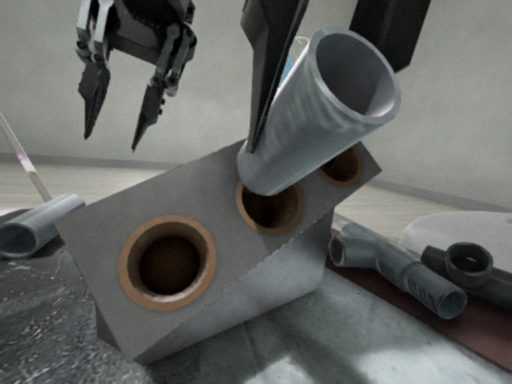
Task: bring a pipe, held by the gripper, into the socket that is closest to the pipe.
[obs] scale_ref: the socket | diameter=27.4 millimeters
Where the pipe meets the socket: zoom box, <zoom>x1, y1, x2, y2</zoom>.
<zoom>150, 20, 450, 320</zoom>
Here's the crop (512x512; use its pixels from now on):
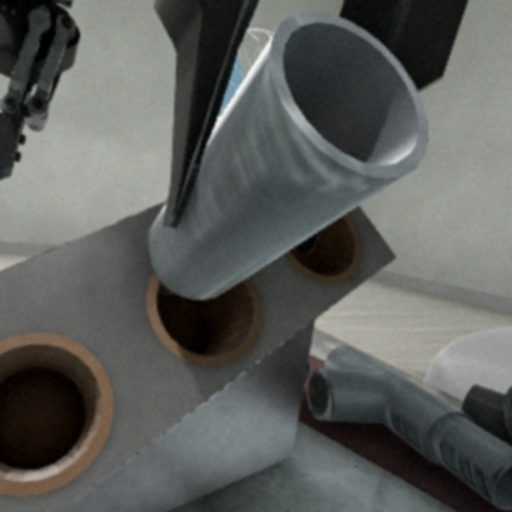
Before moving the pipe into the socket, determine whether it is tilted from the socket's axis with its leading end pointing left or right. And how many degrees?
1 degree left
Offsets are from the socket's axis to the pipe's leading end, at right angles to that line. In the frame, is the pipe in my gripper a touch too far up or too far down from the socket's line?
up
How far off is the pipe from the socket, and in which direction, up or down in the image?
10.0 mm up
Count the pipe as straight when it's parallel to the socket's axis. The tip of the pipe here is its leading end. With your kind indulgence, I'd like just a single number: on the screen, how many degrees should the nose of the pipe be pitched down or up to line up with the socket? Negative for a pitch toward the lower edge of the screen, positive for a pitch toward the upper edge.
-3°
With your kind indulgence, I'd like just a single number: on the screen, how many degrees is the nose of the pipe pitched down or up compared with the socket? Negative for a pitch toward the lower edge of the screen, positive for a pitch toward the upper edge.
+3°
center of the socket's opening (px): [206, 304]
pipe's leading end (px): [194, 252]
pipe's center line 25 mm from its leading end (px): [244, 202]
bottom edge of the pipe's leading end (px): [194, 300]
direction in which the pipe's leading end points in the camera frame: [-0.35, 0.28, 0.89]
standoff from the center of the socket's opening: 8.9 mm
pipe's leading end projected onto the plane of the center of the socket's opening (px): [182, 266]
